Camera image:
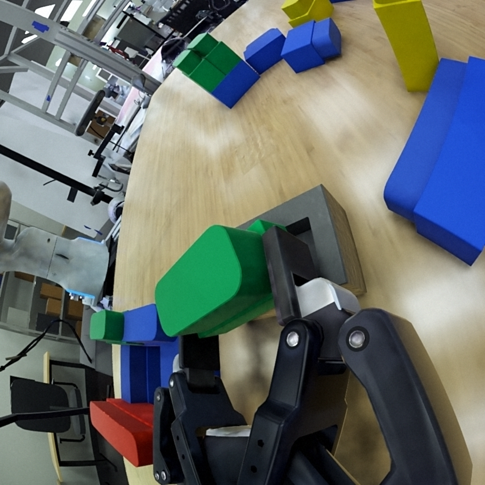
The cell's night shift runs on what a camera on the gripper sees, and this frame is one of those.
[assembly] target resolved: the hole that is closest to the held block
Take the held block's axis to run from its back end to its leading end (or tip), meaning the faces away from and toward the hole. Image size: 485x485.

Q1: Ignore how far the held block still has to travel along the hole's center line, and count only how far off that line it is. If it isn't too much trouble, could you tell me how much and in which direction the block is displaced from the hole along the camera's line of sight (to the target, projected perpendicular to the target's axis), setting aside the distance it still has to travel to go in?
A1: 5.3 mm toward the camera

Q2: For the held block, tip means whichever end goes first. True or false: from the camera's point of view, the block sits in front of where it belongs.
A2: True

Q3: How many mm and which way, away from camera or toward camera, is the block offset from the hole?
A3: 5.3 mm toward the camera.

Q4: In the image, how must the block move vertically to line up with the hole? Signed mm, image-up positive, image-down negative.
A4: +13.0 mm

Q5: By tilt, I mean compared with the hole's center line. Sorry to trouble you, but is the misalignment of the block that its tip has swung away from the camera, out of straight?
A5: Yes

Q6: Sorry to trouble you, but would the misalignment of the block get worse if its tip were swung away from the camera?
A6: Yes

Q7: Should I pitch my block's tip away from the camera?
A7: No.

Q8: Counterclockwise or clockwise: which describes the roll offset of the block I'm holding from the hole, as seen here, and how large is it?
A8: Counterclockwise, 13°.

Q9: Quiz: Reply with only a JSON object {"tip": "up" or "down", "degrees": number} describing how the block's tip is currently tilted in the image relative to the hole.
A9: {"tip": "up", "degrees": 11}

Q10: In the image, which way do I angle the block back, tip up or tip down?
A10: Tip down

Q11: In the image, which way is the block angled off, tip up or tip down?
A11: Tip up
